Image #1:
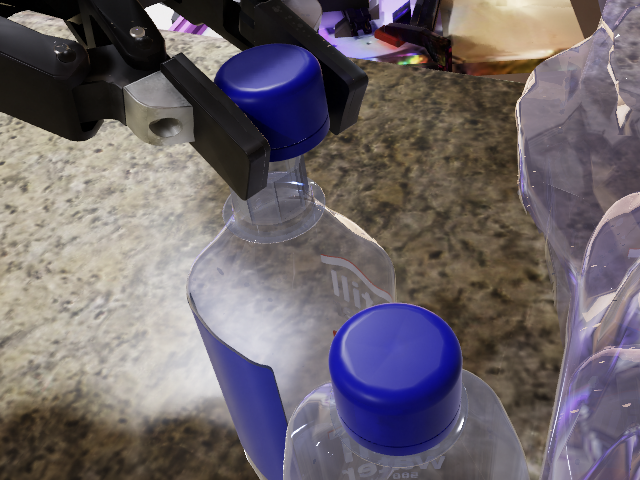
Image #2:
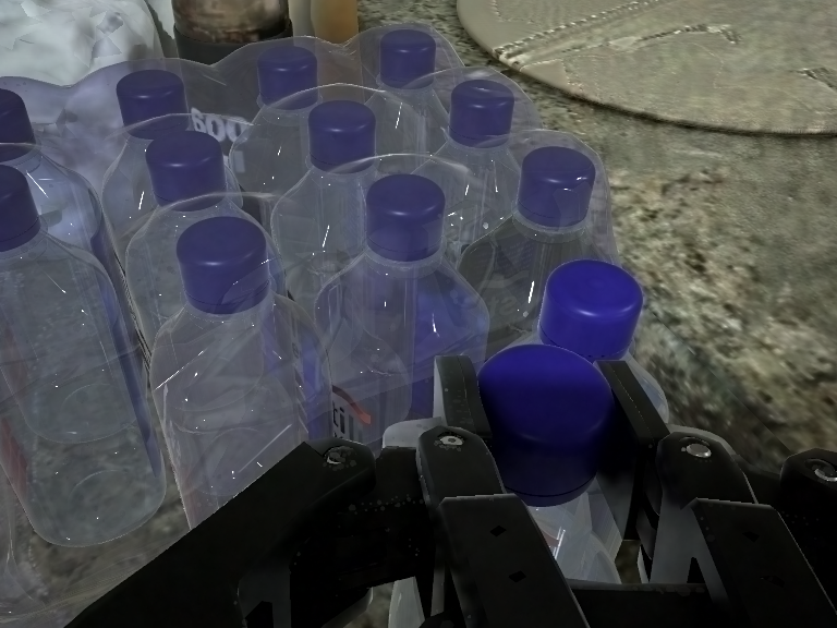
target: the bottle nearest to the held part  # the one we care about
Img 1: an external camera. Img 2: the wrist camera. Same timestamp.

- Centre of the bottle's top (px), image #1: (263, 158)
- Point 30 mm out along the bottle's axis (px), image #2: (563, 416)
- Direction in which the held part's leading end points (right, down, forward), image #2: [-0.06, 0.74, 0.67]
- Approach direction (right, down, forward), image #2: [-0.04, 0.76, 0.65]
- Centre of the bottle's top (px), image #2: (540, 506)
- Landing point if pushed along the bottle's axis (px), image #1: (285, 162)
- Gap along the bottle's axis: 11 mm
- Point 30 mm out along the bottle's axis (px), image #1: (244, 70)
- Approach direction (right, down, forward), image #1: [0.12, 0.71, 0.69]
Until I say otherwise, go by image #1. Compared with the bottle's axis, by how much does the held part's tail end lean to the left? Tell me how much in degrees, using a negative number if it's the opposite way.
1
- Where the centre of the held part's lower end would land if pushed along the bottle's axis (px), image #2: (523, 481)
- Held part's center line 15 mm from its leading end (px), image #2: (542, 405)
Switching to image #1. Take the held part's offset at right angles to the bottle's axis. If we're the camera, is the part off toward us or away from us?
toward us
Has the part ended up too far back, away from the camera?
No
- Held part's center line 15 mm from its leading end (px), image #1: (268, 84)
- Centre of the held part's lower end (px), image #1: (278, 130)
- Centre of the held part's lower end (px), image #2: (530, 450)
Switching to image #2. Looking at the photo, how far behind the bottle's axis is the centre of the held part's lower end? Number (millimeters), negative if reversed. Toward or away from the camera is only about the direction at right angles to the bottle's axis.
5
